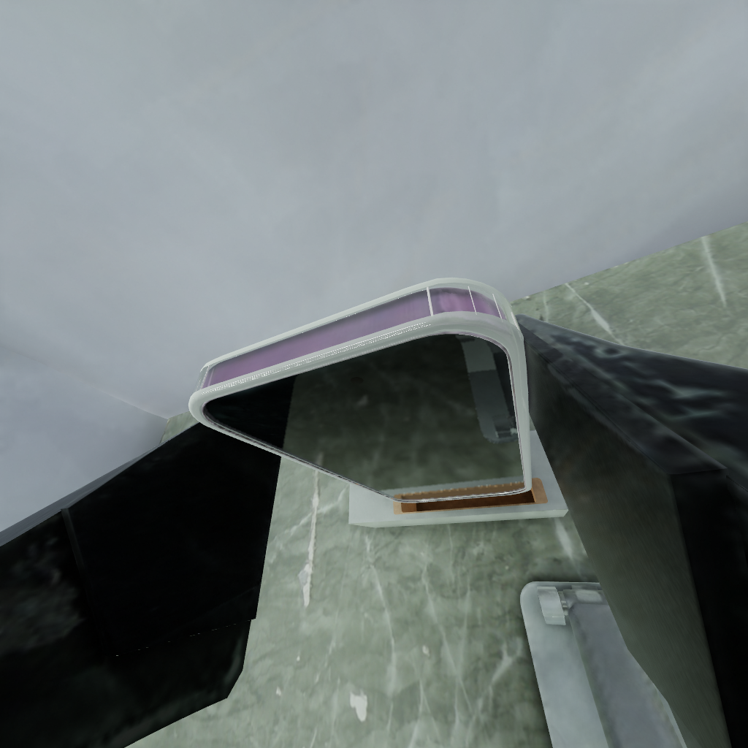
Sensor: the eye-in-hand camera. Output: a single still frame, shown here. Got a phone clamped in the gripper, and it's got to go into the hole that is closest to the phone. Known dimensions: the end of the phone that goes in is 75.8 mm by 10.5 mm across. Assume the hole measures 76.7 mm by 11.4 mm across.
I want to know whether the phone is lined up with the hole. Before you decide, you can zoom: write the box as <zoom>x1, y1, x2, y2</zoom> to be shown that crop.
<zoom>210, 270, 580, 640</zoom>
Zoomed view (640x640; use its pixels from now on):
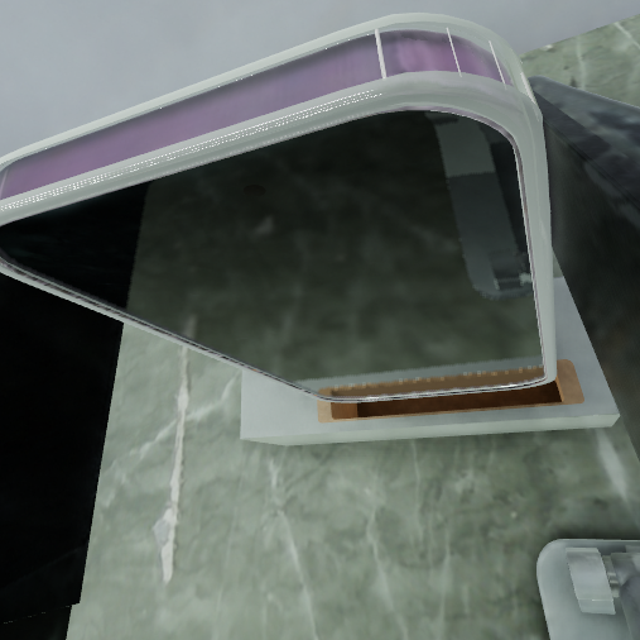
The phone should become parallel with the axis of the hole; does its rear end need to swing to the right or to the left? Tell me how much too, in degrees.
left, 1°
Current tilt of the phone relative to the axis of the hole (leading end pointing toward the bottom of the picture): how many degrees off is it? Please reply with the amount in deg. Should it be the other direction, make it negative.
1
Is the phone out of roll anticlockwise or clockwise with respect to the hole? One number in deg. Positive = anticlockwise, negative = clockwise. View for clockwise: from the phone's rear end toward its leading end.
0
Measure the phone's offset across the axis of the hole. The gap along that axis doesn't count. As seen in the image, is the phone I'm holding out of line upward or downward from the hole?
upward
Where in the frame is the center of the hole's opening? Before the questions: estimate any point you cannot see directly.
(435, 393)
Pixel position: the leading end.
(431, 380)
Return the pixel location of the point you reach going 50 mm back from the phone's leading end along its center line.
(394, 346)
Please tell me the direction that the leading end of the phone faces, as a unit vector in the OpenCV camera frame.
[0.43, 0.49, 0.76]
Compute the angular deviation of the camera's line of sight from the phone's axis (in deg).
14°
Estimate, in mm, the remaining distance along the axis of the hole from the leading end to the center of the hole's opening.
Unclear when looking along the axis: roughly 0 to 7 mm. A side view would settle it.
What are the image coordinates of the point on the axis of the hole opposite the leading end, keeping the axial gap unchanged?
(434, 392)
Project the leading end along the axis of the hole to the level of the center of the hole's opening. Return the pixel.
(432, 381)
